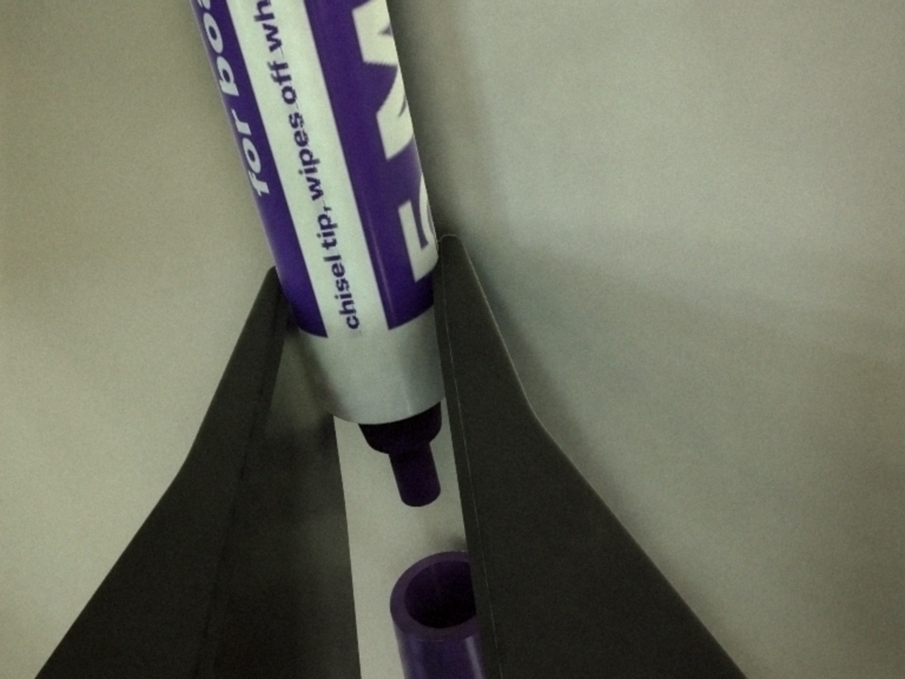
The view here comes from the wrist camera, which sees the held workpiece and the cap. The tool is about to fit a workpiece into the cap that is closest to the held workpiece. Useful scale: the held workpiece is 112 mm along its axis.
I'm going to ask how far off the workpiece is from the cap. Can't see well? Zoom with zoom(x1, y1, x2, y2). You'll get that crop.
zoom(290, 279, 690, 679)
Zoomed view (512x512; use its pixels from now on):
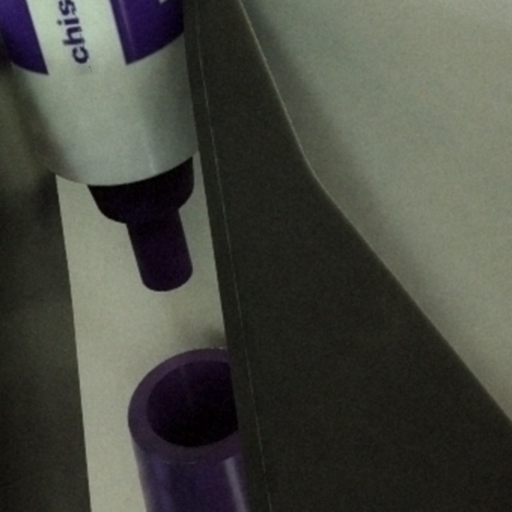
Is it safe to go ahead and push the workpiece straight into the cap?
Yes. It's lined up and straight, so slide it straight in.
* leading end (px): (171, 288)
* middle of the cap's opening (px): (199, 402)
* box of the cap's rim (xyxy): [146, 360, 253, 446]
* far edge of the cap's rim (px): (189, 362)
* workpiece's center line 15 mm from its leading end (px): (138, 164)
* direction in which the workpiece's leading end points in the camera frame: [0.18, 0.82, 0.54]
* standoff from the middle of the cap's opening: 16.0 mm
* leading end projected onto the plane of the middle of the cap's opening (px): (201, 401)
